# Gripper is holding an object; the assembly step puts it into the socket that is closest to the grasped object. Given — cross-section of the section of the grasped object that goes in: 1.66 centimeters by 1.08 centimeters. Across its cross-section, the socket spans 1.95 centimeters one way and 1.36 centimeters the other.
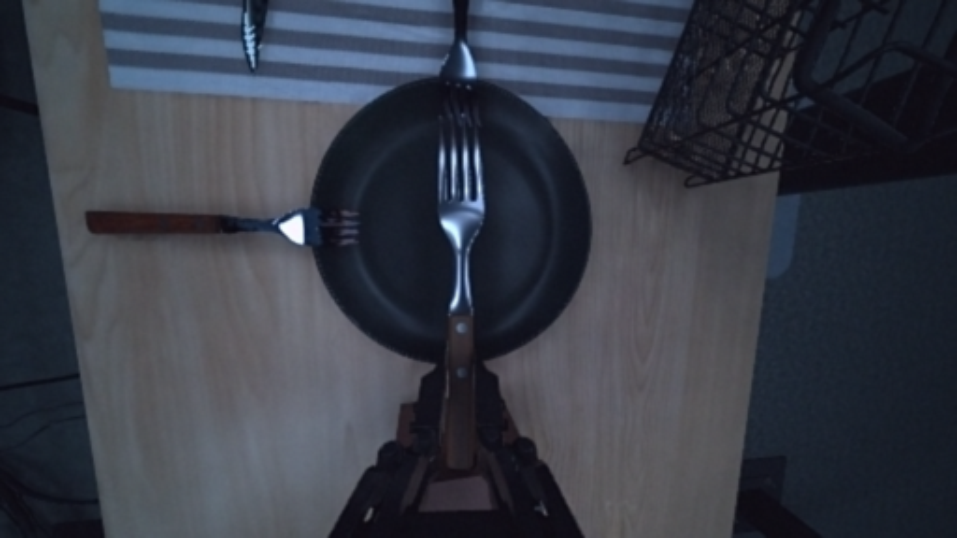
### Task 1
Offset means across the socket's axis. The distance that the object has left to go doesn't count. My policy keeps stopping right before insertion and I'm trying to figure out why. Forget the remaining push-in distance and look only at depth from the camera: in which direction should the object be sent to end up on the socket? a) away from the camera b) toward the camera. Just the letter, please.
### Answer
a

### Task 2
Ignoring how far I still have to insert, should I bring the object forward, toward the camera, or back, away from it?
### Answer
I should bring it back.

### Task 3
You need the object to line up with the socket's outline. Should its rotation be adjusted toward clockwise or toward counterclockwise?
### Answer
It should be adjusted toward counterclockwise.
